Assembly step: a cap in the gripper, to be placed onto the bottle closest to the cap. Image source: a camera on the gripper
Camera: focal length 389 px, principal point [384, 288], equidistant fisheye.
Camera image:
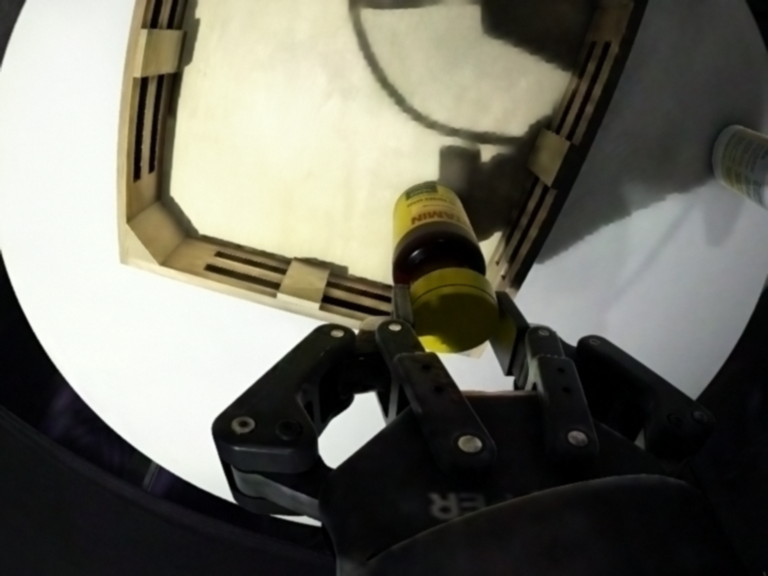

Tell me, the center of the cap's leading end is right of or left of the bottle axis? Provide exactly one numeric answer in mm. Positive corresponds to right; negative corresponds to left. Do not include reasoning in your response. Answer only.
+2.7

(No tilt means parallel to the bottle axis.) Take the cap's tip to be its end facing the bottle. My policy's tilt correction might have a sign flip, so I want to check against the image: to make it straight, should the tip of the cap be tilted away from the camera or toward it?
The tip should be tilted away from the camera.

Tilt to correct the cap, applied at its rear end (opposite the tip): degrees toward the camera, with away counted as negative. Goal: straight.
10.4°

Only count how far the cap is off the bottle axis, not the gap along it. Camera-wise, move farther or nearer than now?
Farther
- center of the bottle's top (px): [443, 296]
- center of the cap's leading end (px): [450, 301]
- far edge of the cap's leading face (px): [455, 330]
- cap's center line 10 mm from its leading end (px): [452, 318]
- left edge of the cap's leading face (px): [406, 308]
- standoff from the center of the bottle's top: 16.5 mm
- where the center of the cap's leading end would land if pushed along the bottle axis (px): [446, 282]
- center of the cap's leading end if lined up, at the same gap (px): [447, 316]
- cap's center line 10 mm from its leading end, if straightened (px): [453, 315]
